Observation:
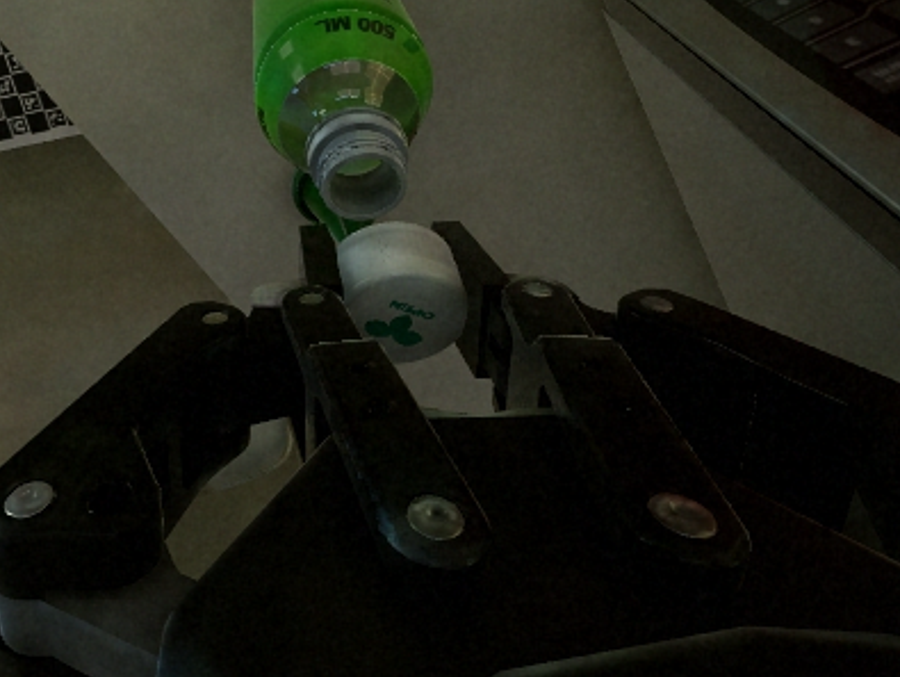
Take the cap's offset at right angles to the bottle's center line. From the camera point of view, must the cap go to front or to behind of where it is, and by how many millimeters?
To behind, 8.6 mm
